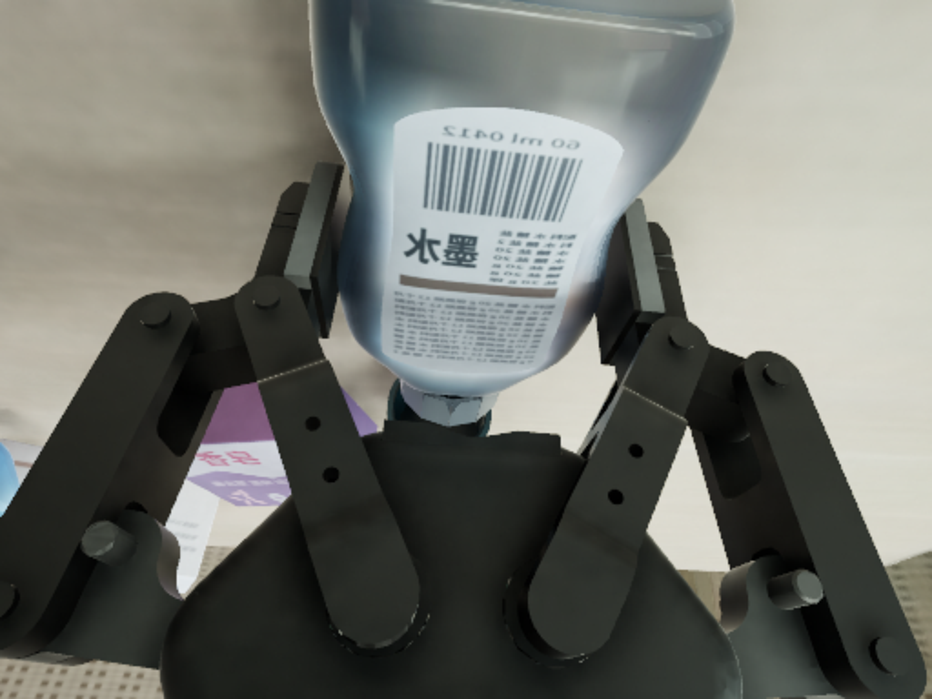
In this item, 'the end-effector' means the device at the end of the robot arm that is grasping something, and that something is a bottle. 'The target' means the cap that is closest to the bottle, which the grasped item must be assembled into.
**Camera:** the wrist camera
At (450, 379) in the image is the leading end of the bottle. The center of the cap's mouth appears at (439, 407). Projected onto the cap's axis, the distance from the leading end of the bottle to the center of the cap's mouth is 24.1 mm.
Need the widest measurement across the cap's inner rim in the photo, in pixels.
92

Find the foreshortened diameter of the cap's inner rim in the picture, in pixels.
80

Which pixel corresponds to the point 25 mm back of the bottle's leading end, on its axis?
(457, 338)

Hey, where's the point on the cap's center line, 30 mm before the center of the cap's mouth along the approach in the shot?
(445, 364)

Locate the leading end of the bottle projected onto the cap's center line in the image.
(444, 374)

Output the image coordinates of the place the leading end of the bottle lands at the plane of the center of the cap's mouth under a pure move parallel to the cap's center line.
(445, 412)

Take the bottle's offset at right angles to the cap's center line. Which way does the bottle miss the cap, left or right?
right

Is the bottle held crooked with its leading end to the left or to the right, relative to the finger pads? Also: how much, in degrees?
0.6° left

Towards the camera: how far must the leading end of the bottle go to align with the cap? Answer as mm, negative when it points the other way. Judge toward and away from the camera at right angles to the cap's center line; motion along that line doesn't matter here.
-1.6

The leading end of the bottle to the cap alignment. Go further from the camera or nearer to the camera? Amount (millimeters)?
1.6 mm further
